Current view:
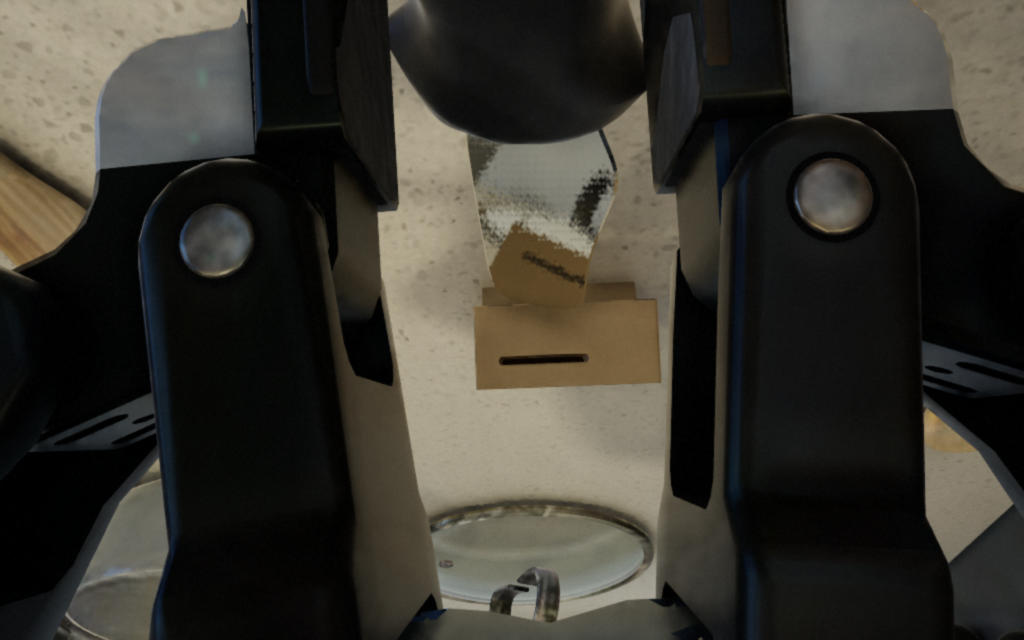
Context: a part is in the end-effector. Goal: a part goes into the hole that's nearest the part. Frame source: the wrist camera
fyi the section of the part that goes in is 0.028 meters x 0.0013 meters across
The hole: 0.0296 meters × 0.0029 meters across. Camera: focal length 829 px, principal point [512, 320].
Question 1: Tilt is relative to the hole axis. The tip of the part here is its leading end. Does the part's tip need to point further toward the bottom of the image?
No
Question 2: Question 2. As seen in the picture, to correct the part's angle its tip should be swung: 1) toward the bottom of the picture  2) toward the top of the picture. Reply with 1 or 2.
2
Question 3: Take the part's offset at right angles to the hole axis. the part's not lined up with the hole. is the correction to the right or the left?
to the right
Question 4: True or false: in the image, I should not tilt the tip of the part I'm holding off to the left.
False
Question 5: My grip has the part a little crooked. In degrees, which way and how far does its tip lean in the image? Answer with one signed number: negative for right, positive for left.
-2°
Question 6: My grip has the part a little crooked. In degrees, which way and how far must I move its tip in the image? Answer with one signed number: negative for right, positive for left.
2°
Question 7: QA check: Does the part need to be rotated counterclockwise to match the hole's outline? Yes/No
Yes
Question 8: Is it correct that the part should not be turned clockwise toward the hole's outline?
Yes
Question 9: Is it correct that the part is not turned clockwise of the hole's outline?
No
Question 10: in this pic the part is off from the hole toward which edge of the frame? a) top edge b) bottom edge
a
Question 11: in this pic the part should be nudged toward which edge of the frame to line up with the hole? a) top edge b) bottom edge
b
